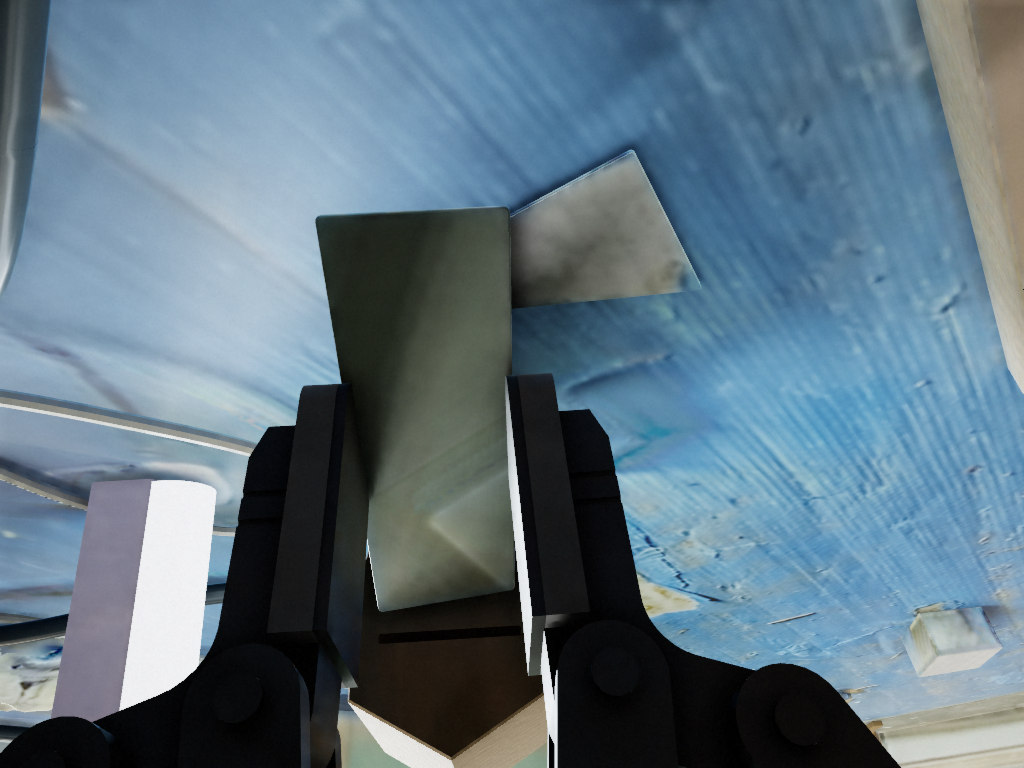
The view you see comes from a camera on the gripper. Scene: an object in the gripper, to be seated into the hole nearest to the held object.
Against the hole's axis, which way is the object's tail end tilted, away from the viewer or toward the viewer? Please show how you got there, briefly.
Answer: Leading end at (447, 601)
50 mm back along its center line: (426, 349)
If it were straight, that would be at (414, 453)
The difference has a component of 117.5 px away from the viewer
At about 6.03 px/mm, that's 117.5 / 6.03 = 19.5 mm
Its tail end leans asin(19.5 / 50) = 23° that way, so its leading end points toward the viewer
So: away
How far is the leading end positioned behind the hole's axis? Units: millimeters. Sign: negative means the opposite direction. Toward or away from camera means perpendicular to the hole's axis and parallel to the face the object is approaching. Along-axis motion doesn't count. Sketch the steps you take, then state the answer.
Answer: Leading end at (447, 601), hole at (450, 634)
Gap along the axis ≈ 5.2 mm
Pushed straight in, it lands at (449, 611)
Its miss has a component of 22.2 px away from the viewer
Scale that way ≈ 5.42 px/mm
Offset = 22.2 / 5.42 = 4.1 mm
So: 4.1
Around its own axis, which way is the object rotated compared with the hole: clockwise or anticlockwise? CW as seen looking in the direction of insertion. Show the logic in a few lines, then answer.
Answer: Across its leading end, its midline runs from (380, 610) to (513, 591)
Matched to the hole, that would run from (380, 604) to (513, 597)
So it's rolled about 7° anticlockwise
So: anticlockwise
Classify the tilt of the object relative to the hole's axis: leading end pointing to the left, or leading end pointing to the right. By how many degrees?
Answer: left, 6°
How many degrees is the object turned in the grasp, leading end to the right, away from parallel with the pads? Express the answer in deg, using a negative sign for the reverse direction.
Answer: 0
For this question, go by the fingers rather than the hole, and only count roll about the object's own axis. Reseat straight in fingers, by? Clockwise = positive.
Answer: +6°
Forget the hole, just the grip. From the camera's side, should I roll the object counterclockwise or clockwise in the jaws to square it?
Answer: clockwise
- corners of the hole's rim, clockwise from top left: (378, 634), (521, 625), (521, 635), (378, 644)
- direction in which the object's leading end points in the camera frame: [0.02, 0.87, 0.49]
